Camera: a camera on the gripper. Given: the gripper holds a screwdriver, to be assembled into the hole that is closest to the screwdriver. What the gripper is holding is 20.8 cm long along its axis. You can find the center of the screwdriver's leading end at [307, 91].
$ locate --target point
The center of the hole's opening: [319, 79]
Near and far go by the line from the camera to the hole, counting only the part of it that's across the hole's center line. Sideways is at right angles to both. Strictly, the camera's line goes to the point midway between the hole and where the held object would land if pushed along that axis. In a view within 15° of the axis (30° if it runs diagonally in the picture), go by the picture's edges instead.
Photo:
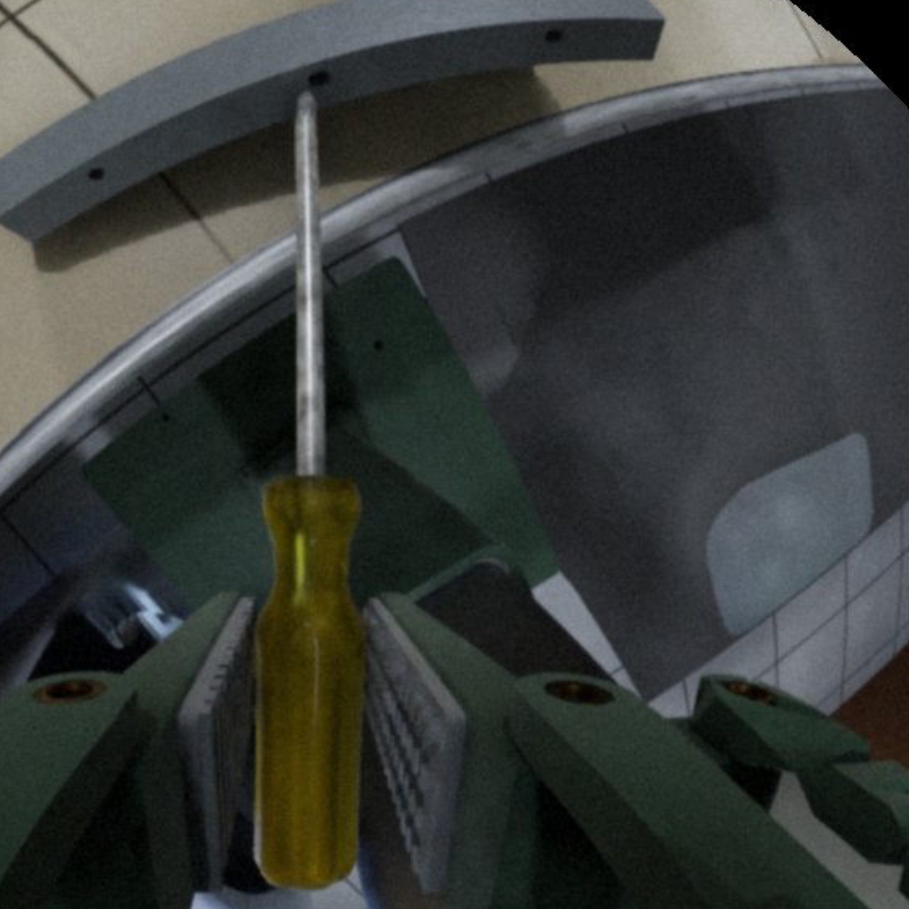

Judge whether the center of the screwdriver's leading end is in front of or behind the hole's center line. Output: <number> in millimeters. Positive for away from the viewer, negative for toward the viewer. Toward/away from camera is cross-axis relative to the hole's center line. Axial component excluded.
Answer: 0.9

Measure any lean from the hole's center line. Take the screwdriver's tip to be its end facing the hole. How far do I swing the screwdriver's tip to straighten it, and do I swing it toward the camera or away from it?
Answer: 8°, toward the camera

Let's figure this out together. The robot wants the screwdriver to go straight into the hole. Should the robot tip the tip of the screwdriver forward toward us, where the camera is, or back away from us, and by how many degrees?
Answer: Forward toward us, 8 degrees.

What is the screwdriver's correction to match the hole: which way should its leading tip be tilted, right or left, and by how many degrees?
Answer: Left, 13 degrees

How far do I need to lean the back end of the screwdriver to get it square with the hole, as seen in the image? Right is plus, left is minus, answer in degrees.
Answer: 13°

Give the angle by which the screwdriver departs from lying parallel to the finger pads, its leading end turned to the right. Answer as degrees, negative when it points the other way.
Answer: 1

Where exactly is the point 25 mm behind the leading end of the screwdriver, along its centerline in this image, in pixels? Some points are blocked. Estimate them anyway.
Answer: [308, 142]

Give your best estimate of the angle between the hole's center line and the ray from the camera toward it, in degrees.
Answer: 42°

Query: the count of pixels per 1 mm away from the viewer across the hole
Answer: 2.3

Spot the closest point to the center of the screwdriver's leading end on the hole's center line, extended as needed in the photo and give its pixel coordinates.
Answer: [322, 84]

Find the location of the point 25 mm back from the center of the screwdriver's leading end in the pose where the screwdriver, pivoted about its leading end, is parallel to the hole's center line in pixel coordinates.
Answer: [332, 143]
